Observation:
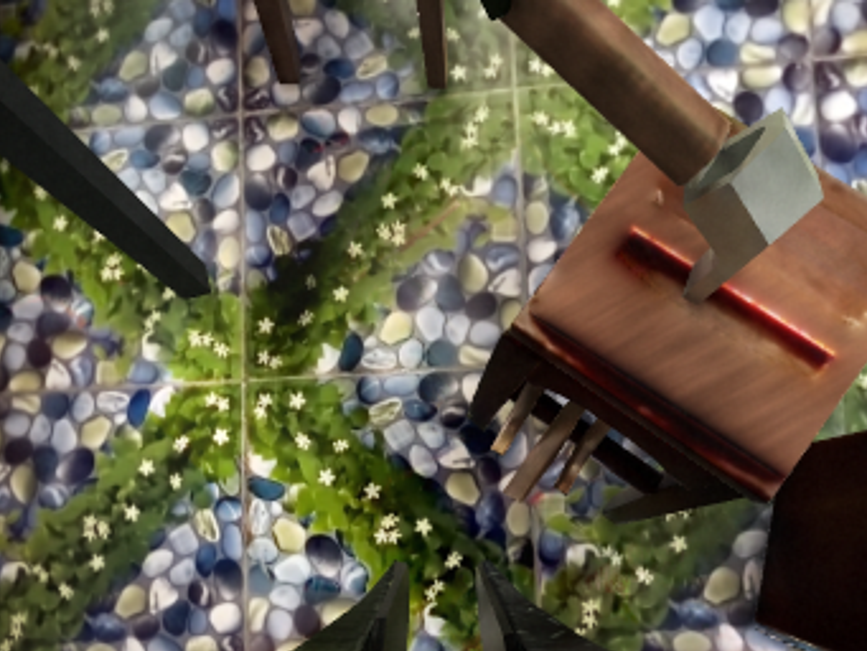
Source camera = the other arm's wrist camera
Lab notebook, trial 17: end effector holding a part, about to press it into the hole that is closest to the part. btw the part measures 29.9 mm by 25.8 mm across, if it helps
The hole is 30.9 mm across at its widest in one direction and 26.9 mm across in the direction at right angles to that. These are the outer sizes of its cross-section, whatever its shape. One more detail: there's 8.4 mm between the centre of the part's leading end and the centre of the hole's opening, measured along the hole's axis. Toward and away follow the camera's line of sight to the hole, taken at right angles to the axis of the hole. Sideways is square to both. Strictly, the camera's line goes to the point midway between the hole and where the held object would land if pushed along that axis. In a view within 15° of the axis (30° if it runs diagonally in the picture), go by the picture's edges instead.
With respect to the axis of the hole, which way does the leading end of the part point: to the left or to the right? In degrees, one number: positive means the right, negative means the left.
10
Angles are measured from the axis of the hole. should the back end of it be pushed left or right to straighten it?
right
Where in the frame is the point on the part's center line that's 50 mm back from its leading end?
(642,96)
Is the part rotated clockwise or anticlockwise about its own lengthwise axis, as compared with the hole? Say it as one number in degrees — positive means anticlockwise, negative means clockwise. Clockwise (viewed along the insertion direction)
15
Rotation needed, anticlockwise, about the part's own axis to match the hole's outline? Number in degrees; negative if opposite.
-15
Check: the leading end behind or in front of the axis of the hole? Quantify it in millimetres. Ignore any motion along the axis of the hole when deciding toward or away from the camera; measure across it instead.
Hard to tell from this view: probably between 9.0 mm in front and 8.0 mm behind. I'd look again from closer, or from another side.
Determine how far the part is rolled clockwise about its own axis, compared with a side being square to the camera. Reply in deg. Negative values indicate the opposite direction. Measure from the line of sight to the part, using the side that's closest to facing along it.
27
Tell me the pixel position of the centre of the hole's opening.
(729,159)
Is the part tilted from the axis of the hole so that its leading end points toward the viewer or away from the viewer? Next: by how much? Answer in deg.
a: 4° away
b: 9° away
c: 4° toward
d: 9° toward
d
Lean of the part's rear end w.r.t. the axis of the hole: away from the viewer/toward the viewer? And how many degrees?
away, 9°
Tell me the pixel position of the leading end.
(707,159)
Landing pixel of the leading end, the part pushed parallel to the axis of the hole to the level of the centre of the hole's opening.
(714,171)
